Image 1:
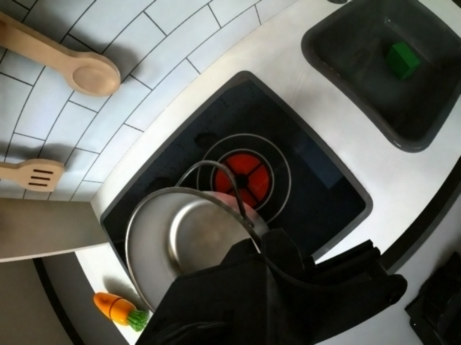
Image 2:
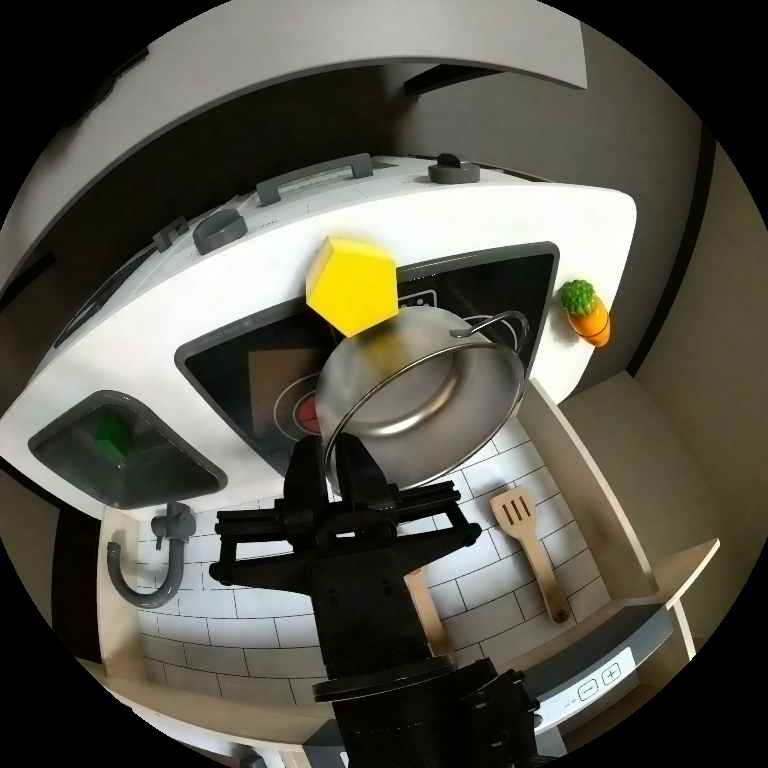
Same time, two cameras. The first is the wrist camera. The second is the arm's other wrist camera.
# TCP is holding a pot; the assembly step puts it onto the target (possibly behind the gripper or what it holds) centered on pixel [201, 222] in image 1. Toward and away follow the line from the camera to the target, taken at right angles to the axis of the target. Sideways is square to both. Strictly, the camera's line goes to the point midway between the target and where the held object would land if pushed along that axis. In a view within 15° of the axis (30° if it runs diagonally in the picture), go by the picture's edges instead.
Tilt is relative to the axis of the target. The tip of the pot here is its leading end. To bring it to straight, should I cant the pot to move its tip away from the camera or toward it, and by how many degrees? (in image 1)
Tip away from the camera, 7°
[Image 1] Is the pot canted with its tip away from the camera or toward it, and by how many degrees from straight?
Tip toward the camera, 7°
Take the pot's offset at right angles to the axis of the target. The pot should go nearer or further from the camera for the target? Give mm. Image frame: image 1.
Further, 11 mm.
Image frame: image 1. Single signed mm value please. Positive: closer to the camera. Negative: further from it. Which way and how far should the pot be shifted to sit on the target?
-11
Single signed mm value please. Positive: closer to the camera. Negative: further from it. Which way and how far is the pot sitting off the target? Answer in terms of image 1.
11
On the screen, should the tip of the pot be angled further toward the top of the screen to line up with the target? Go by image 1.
No
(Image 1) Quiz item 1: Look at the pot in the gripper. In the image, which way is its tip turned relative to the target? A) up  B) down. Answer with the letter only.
A
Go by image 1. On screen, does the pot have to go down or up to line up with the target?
Up
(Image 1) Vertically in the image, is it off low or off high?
Low
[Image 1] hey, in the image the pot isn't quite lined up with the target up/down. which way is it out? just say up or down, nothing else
down
